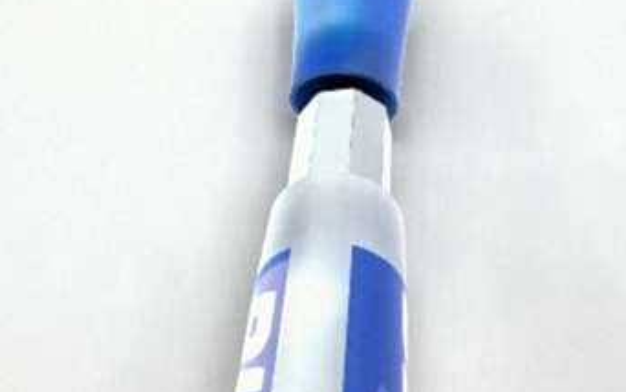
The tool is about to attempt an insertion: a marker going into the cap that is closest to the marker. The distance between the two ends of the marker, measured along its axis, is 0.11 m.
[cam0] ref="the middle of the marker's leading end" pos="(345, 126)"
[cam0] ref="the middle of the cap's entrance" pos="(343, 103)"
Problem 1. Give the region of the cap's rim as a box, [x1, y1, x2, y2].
[295, 73, 392, 130]
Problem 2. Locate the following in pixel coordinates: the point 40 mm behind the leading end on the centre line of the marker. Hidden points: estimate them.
(324, 364)
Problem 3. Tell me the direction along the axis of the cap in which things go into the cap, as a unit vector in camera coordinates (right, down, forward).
[0.09, -0.83, 0.55]
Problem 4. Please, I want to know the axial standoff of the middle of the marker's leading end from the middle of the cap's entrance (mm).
5.7 mm
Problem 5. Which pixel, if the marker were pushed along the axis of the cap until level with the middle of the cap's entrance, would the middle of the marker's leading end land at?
(348, 92)
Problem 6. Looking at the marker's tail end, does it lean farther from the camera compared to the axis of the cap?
no
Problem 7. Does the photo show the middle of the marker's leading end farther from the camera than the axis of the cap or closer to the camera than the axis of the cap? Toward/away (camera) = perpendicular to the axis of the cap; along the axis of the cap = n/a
closer
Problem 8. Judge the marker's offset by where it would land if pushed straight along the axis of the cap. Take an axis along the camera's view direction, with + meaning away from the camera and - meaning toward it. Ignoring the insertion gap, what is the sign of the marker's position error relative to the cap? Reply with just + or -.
-
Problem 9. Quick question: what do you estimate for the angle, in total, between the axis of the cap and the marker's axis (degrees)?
19°
